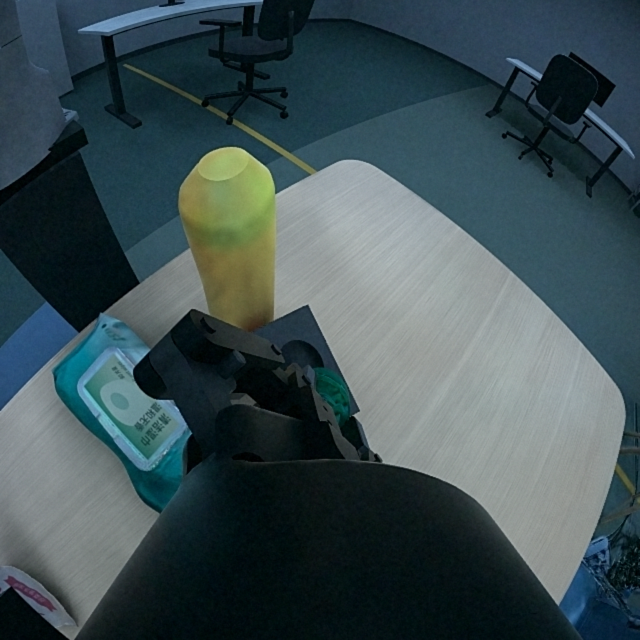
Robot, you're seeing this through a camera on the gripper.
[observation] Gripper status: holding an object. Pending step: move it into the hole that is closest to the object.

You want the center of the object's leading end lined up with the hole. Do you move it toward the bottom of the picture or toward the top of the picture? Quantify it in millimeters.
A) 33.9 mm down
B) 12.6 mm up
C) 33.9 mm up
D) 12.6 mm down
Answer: B
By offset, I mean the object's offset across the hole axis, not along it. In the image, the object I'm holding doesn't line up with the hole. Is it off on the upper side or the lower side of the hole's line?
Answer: lower
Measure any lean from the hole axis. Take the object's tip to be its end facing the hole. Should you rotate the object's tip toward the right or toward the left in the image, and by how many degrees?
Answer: Toward the left, 10°
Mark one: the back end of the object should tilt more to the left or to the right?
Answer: right
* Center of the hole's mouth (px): (300, 366)
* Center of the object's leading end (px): (323, 394)
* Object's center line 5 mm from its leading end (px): (323, 397)
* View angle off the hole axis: 10°
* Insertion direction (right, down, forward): [-0.14, -0.01, 0.99]
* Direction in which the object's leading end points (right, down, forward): [0.04, -0.07, 1.00]
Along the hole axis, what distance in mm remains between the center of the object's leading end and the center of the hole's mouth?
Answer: Hard to tell from nearly end-on: probably 15 to 39 mm. A look from the side would help.
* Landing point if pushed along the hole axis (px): (316, 383)
